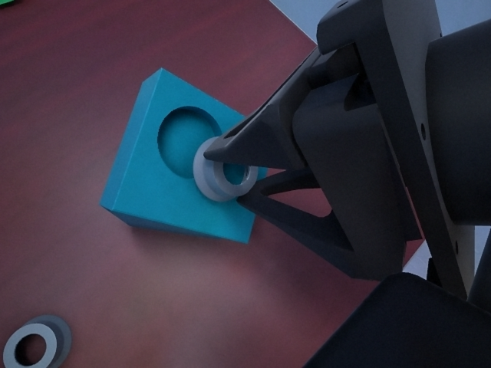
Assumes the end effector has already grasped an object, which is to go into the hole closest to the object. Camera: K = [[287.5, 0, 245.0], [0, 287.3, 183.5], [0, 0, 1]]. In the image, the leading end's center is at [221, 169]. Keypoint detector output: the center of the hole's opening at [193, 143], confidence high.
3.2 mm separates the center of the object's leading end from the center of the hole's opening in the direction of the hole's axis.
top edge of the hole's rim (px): [189, 106]
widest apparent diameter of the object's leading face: 65 px
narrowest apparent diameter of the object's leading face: 53 px
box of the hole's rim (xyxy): [157, 106, 223, 179]
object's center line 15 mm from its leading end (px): [237, 168]
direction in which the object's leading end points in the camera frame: [-0.63, 0.00, 0.78]
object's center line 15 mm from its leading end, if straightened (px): [236, 169]
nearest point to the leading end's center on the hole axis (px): [195, 142]
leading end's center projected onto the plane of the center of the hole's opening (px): [218, 169]

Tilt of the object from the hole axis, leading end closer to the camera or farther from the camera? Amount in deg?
closer, 2 deg

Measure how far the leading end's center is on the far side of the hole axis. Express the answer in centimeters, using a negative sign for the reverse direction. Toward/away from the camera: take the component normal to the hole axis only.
1.51

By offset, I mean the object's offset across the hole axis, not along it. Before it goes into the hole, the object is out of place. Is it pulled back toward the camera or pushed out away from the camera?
Pushed out
